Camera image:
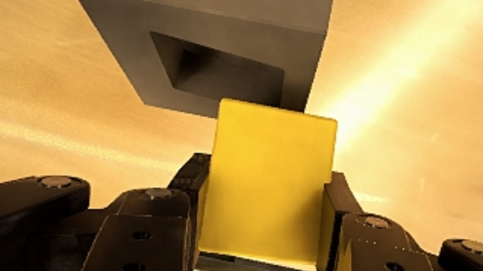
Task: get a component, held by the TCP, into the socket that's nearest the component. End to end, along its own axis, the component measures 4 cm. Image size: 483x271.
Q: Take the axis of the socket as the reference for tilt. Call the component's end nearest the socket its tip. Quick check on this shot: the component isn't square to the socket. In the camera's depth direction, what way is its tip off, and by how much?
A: Toward the camera, 9°
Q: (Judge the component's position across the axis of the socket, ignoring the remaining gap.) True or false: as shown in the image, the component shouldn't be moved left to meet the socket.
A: False
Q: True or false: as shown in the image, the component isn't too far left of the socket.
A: True
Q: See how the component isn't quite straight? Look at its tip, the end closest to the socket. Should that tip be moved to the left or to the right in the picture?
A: Right
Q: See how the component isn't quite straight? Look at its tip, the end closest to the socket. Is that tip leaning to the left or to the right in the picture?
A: Left
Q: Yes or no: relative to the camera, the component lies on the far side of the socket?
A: Yes
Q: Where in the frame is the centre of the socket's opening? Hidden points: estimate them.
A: (222, 79)
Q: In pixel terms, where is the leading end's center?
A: (279, 119)
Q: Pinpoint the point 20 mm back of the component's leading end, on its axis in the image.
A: (270, 185)
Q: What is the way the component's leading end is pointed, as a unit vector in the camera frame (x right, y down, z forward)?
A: [0.15, -0.98, 0.15]
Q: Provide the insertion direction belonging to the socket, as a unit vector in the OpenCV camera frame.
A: [0.20, -0.93, 0.30]
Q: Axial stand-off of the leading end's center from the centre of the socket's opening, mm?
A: 4.6 mm
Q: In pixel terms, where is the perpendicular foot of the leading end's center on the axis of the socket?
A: (219, 94)
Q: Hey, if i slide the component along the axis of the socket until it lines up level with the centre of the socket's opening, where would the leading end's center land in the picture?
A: (282, 105)
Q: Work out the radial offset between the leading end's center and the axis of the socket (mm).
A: 20.9
